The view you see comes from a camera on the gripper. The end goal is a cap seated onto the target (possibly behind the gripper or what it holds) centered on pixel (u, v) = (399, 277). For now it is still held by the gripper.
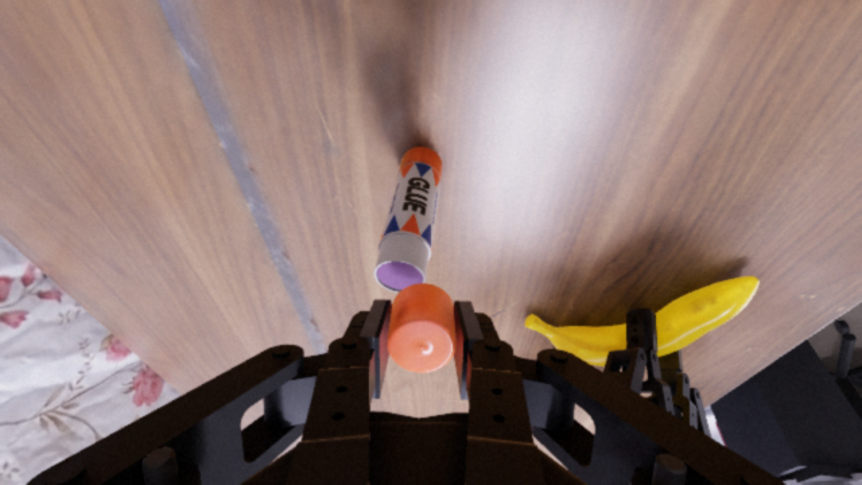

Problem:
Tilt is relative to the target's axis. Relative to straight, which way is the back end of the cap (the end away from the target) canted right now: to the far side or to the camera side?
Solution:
Camera side
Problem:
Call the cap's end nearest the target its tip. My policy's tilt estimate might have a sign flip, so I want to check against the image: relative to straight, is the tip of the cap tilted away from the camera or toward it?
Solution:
The tip is tilted away from the camera.
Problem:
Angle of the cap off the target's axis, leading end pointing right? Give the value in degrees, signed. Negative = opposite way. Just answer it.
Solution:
-2
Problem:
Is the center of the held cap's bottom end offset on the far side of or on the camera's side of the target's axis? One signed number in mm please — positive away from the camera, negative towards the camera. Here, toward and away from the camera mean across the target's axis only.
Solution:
-3.4
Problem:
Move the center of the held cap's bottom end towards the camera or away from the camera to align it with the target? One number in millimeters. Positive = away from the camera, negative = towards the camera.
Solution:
+3.4
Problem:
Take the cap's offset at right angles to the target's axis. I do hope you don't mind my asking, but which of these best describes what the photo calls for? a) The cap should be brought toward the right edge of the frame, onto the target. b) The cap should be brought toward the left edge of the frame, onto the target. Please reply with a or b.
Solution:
b
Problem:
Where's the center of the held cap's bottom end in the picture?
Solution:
x=422, y=309
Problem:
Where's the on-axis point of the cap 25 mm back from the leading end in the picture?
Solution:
x=421, y=347
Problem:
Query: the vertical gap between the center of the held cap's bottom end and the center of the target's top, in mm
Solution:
18.1 mm
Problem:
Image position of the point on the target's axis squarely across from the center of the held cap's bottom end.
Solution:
x=393, y=309
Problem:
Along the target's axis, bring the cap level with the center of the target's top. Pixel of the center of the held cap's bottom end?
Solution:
x=427, y=277
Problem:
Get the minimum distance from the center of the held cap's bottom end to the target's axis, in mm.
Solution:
13.4 mm
